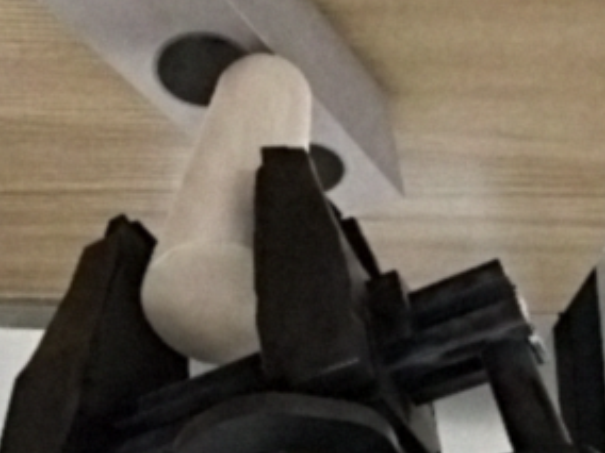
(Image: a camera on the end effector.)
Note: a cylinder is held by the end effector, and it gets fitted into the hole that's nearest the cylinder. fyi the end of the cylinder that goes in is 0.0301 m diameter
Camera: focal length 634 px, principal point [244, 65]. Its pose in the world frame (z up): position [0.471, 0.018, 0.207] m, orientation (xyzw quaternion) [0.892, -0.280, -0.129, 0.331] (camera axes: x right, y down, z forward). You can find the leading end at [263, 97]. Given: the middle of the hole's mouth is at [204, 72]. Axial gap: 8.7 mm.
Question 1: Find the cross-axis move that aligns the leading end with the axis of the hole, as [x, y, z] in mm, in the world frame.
[-14.5, 12.7, 0.0]
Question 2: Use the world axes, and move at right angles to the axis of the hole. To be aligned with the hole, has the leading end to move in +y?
Yes
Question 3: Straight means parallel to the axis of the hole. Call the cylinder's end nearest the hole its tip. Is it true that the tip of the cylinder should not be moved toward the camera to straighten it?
No
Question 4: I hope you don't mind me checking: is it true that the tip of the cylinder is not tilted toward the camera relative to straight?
Yes
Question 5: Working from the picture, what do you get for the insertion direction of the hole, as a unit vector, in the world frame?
[0.00, 0.00, -1.00]
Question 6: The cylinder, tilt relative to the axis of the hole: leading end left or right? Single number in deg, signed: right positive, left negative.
+6.0
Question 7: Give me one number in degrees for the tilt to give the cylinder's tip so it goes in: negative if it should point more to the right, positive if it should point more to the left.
+6.0°
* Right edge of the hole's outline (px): [252, 76]
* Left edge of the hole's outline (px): [156, 68]
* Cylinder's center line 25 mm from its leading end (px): [254, 135]
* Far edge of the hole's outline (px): [203, 106]
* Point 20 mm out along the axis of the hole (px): [198, 117]
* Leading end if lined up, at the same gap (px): [201, 91]
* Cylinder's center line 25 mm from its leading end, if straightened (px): [261, 158]
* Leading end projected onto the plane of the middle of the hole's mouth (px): [264, 78]
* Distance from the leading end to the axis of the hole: 19 mm
